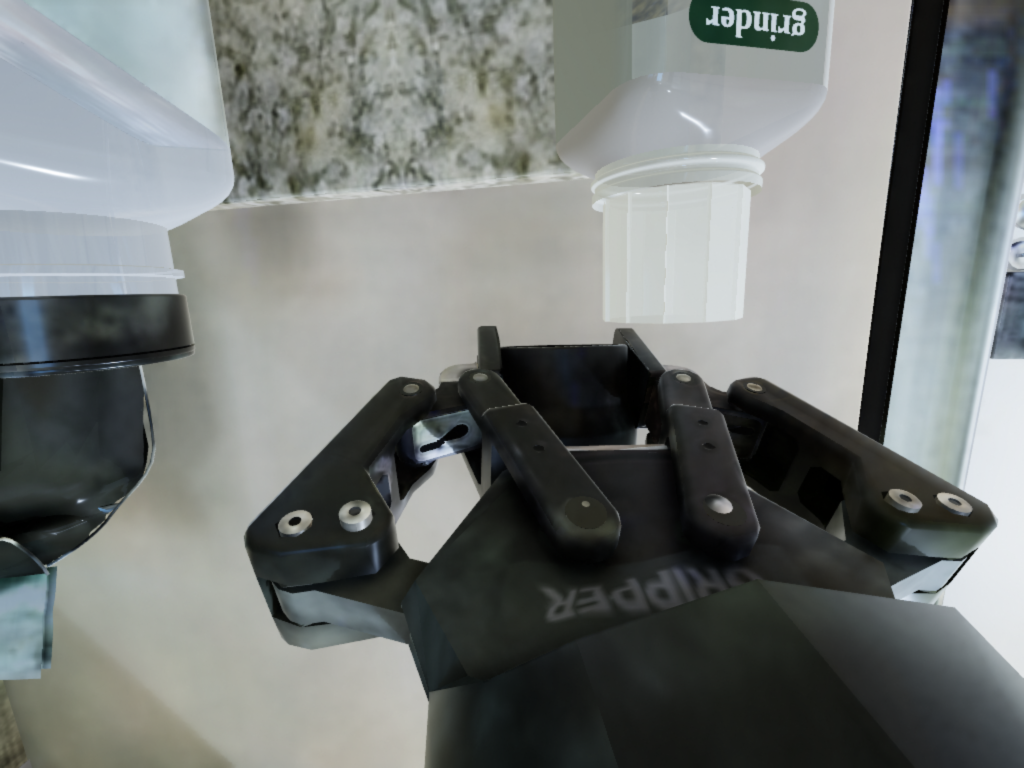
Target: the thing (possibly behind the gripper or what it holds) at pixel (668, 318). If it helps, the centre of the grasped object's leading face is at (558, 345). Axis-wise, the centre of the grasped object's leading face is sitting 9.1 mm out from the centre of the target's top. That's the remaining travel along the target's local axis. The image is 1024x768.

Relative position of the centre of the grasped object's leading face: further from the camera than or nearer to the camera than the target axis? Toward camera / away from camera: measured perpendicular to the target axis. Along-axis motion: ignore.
Further
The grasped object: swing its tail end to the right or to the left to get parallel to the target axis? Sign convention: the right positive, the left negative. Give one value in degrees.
-0.8
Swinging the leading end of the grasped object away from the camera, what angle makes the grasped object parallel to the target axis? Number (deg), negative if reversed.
-5.6
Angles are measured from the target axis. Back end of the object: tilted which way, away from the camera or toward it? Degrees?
Toward the camera, 5.6°
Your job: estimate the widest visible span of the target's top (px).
138 px
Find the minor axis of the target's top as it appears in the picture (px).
8 px
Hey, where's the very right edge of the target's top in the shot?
(740, 317)
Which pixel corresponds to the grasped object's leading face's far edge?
(565, 344)
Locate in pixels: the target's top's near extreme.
(678, 323)
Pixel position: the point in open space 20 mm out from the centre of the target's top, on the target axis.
(666, 380)
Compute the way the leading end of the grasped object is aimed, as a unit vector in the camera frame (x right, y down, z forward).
[-0.03, -0.99, -0.10]
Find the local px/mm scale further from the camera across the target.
0.4
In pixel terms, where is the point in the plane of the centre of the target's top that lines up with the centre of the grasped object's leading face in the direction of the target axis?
(558, 319)
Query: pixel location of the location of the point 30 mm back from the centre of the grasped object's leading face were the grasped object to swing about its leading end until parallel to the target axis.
(560, 426)
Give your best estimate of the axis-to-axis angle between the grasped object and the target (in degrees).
5.7°
